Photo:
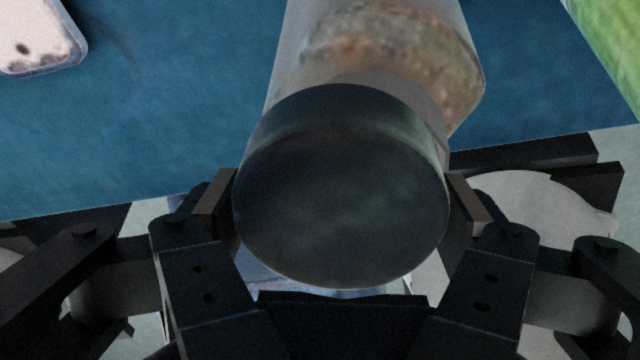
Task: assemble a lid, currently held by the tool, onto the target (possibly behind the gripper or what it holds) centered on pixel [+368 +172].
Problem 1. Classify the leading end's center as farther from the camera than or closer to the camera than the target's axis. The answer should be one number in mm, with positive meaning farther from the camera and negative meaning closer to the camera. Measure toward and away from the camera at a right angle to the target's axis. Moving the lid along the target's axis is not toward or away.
-8.0

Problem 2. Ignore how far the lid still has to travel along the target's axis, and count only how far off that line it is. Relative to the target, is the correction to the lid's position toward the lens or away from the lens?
Away from the lens
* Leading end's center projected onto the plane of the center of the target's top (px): (340,155)

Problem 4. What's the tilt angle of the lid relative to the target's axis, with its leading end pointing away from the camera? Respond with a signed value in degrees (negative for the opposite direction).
9

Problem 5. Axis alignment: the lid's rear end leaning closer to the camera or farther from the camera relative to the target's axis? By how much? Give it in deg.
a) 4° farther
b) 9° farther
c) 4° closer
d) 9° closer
d
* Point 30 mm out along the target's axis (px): (370,243)
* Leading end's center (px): (340,170)
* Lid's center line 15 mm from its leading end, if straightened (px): (339,205)

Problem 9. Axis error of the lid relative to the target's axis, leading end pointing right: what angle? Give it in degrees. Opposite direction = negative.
-1
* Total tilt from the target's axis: 9°
